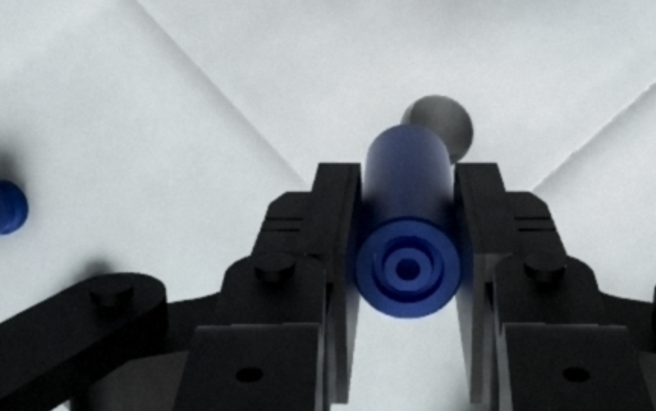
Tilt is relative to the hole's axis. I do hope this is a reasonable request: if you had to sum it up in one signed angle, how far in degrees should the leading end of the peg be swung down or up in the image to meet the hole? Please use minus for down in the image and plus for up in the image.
-6.0°
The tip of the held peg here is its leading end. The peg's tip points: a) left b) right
a
